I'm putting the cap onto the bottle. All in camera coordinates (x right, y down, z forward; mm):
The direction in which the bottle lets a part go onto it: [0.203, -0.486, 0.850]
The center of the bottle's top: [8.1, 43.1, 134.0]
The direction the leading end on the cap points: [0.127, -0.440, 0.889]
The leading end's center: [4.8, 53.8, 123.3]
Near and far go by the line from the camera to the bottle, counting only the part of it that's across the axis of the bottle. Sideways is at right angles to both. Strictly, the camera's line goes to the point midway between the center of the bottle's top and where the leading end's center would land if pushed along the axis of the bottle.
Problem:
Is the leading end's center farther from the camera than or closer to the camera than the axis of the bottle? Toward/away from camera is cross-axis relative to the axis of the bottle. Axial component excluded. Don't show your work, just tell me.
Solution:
farther
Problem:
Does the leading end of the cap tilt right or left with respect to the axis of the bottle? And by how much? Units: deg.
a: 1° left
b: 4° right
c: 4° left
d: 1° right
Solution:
c
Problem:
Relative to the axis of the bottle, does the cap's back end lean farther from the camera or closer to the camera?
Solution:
closer
